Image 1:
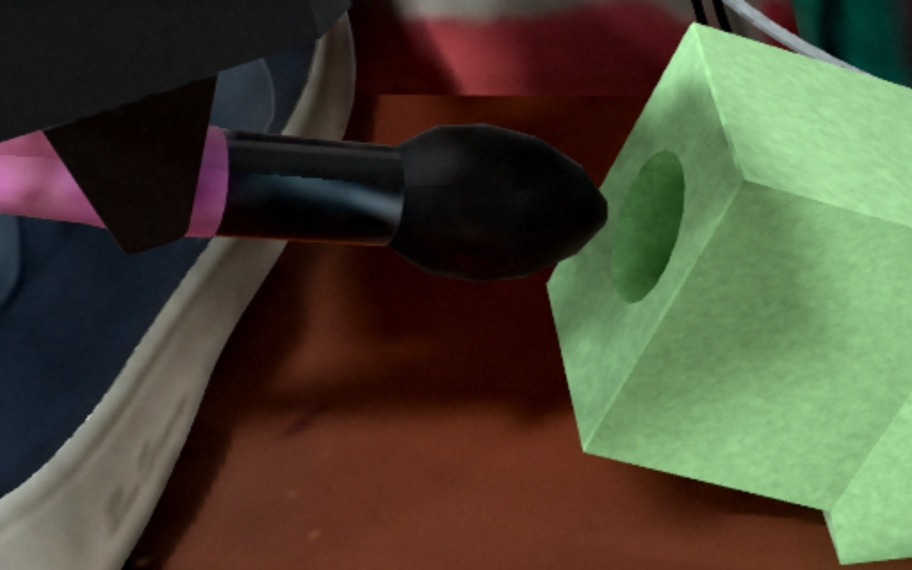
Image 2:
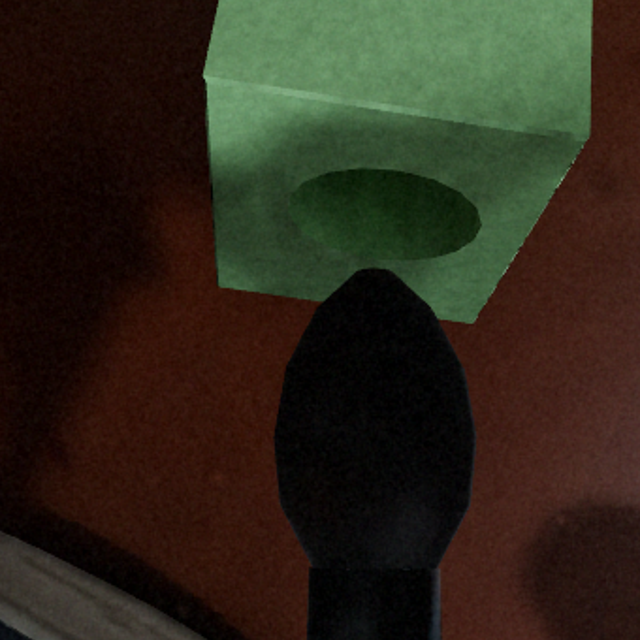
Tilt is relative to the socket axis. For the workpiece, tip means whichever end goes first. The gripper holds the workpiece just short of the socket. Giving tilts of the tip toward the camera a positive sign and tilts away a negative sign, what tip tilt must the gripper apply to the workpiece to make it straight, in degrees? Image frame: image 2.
-8°

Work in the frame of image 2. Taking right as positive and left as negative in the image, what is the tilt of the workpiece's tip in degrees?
-6°
